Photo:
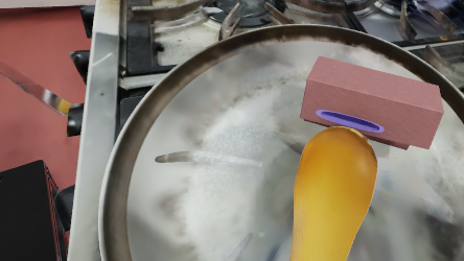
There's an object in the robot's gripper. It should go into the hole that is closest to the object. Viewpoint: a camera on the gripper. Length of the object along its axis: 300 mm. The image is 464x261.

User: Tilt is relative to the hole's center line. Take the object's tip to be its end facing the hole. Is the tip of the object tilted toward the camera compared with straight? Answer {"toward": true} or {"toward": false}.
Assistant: {"toward": false}
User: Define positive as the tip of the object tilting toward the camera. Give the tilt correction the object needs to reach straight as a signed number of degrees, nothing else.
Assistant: 2
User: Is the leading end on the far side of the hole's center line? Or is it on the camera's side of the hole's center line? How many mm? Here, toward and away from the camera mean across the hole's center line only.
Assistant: 3.5 mm to the far side
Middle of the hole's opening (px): [350, 121]
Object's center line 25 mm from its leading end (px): [341, 154]
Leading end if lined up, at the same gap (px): [349, 125]
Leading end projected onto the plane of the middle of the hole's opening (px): [348, 125]
